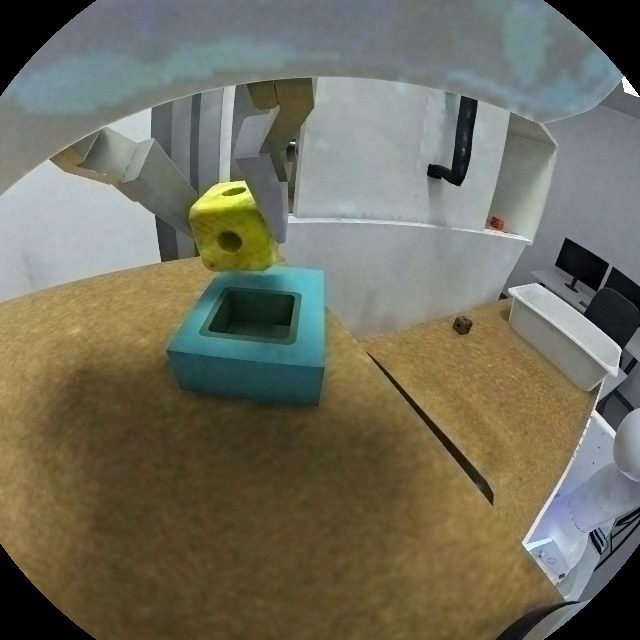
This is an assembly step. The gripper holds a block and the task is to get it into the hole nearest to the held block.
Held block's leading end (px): (246, 253)
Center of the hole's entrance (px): (254, 311)
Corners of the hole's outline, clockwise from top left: (229, 290), (295, 295), (288, 339), (206, 331)
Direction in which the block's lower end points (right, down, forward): [0.01, 0.68, 0.74]
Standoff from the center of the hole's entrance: 21.7 mm
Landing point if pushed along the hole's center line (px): (247, 288)
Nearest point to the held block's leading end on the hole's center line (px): (253, 273)
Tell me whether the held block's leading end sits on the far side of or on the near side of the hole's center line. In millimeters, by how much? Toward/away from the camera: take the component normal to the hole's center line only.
Far side, 24.7 mm
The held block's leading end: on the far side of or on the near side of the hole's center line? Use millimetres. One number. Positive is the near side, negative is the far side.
-24.7
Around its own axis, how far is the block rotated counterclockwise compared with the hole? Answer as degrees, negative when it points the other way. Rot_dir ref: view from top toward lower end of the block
-1
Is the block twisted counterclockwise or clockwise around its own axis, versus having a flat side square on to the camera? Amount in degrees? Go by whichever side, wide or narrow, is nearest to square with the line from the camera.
Clockwise, 21°
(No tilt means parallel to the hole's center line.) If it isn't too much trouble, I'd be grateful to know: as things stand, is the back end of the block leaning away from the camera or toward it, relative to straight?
Toward
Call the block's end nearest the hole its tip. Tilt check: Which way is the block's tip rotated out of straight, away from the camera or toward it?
The tip is rotated 10° away from the camera.
